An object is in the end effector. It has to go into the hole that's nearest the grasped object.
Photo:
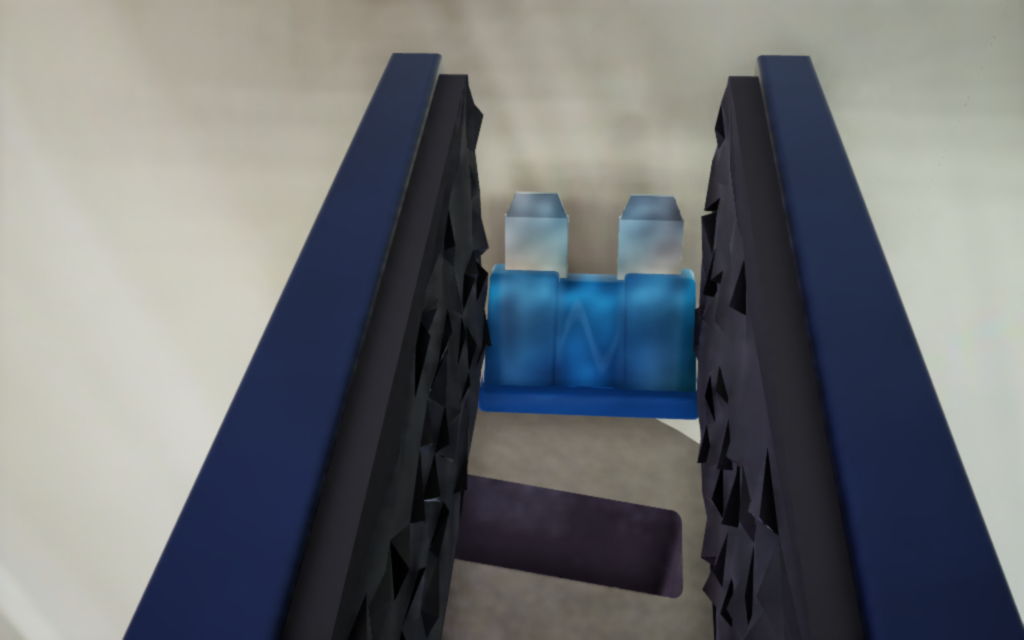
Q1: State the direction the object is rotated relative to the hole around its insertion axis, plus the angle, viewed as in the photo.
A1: counterclockwise, 2°
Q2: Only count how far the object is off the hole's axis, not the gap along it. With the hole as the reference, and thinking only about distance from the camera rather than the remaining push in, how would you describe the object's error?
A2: Further from the camera than the target
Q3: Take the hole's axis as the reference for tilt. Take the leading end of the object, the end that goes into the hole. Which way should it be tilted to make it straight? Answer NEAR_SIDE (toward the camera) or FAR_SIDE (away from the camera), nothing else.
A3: FAR_SIDE
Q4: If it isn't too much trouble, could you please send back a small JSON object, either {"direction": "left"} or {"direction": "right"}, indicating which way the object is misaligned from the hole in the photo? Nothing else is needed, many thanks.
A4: {"direction": "right"}
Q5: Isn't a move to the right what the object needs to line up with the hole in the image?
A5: No
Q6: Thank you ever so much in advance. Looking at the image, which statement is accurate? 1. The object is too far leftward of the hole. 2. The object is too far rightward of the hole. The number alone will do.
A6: 2
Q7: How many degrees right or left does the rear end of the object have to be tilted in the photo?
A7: 8° right.
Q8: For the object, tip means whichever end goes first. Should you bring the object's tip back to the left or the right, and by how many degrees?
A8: The left, 8°
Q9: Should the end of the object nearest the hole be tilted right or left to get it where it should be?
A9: left
